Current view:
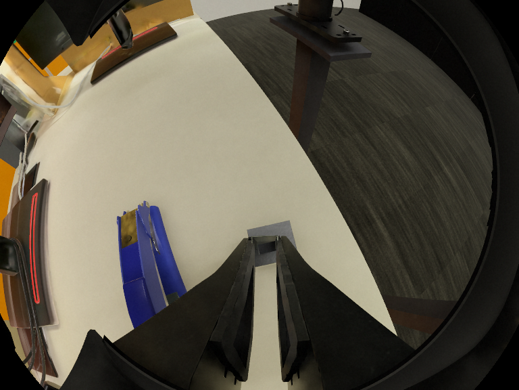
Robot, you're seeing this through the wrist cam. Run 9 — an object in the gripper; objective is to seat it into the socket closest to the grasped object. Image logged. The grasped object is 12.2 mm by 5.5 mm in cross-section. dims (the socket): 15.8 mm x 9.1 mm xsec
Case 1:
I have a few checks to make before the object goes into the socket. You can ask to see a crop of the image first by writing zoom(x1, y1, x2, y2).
zoom(220, 180, 320, 280)
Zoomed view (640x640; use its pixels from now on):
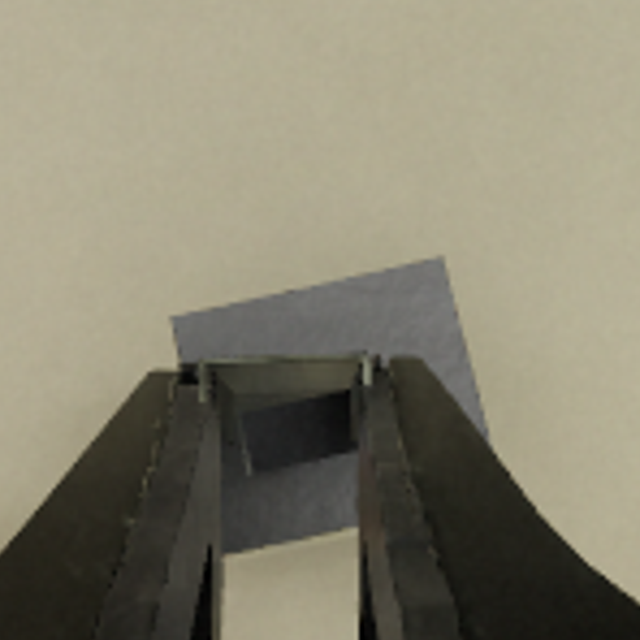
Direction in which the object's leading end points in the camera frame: [0.05, 0.29, 0.96]

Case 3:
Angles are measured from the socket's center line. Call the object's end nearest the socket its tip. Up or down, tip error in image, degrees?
Up 5°

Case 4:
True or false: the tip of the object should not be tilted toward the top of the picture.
True
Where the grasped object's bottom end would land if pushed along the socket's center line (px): (293, 419)

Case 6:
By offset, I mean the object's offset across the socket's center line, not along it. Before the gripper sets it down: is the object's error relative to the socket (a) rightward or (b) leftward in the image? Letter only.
b

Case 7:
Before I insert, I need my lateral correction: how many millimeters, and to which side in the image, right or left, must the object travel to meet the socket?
2.2 mm, right
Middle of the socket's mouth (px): (314, 414)
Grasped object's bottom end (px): (292, 414)

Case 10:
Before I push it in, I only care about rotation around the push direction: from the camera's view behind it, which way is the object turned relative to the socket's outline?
Clockwise

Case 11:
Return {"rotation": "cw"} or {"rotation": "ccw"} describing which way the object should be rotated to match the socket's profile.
{"rotation": "ccw"}
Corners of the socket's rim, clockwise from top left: (228, 388), (380, 354), (401, 440), (247, 475)
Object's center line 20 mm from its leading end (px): (288, 403)
